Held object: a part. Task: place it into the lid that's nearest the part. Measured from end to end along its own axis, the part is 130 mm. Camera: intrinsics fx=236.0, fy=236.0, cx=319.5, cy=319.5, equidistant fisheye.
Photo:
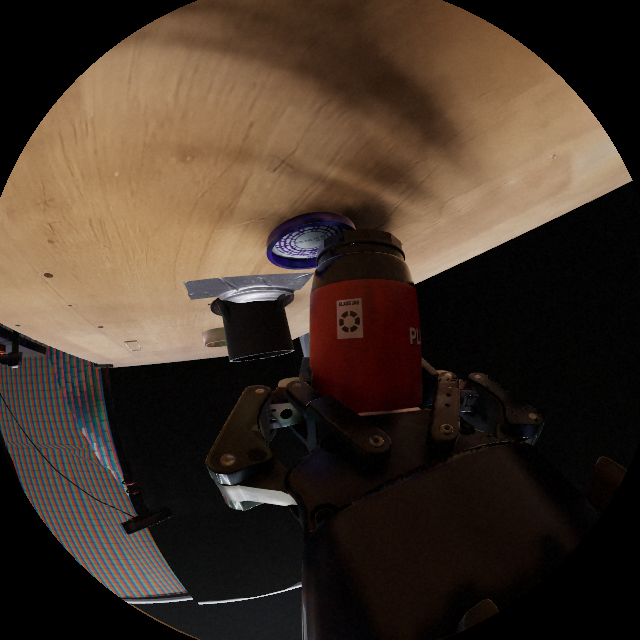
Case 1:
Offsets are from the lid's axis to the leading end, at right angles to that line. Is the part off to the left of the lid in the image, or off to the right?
It's off to the right.
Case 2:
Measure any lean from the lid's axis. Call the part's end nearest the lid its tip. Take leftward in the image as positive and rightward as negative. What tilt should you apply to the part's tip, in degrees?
11°
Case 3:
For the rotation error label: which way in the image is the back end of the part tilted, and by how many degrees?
Left, 11°
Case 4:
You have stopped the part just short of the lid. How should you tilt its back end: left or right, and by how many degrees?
Right, 11°
